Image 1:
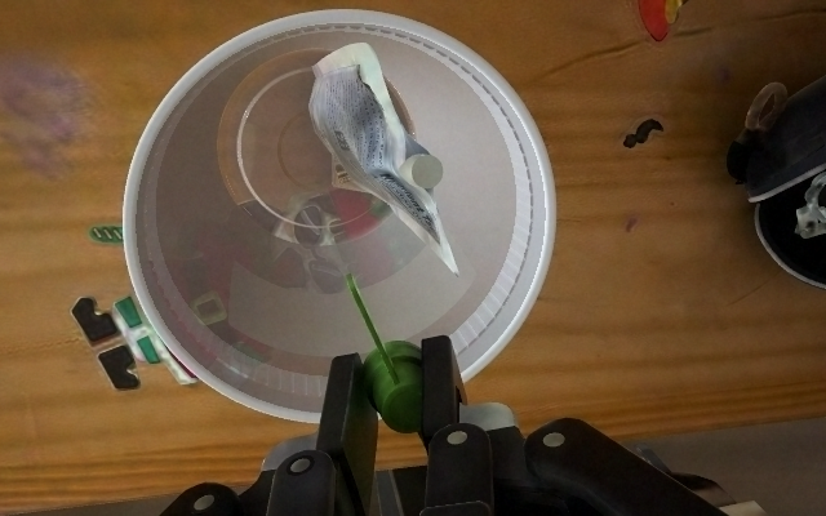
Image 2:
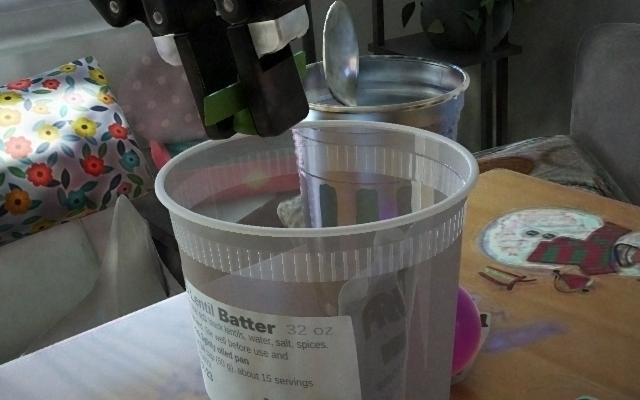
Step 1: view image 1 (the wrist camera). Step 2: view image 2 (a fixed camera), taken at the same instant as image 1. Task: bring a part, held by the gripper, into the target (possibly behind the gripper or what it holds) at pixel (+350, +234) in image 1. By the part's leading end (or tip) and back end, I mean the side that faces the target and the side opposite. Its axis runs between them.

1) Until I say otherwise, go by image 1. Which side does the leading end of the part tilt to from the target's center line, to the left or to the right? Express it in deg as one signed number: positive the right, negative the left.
0
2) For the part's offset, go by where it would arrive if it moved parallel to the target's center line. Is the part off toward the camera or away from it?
away
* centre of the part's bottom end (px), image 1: [396, 373]
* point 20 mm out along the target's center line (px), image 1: [358, 256]
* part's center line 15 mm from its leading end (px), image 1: [405, 399]
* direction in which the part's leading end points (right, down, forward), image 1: [-0.16, -0.27, 0.95]
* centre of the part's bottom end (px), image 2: [260, 127]
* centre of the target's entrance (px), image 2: [316, 169]
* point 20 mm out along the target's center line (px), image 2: [313, 116]
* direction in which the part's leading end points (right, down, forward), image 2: [0.04, 0.94, 0.34]
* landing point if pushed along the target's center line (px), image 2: [265, 197]
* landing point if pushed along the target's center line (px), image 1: [382, 335]
